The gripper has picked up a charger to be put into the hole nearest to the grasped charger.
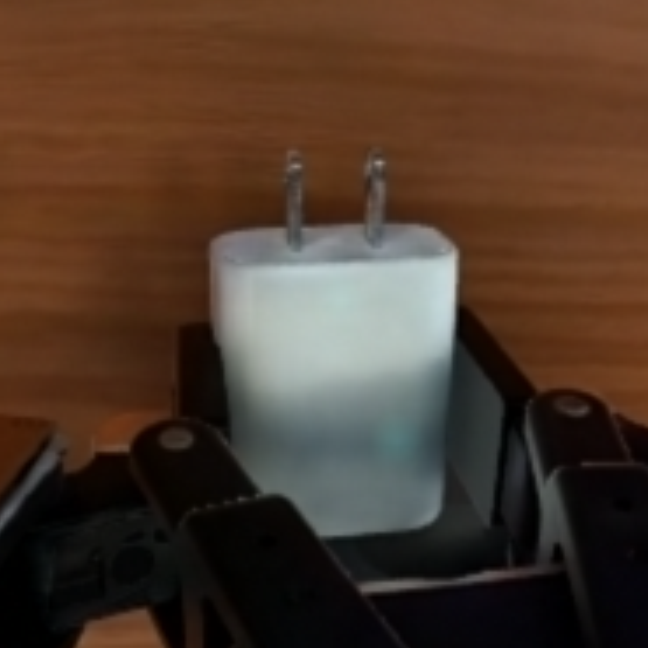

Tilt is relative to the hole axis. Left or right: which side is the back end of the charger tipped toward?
Left

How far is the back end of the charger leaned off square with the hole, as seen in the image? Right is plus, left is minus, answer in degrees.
-8°

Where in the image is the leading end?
x=329, y=503

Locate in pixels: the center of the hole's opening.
x=460, y=540

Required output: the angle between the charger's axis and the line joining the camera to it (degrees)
60°

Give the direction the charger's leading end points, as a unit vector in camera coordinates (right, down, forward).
[0.04, 0.94, 0.33]

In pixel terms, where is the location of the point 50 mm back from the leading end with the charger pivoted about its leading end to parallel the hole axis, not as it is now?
x=377, y=233

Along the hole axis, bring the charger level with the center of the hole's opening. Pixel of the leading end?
x=325, y=523
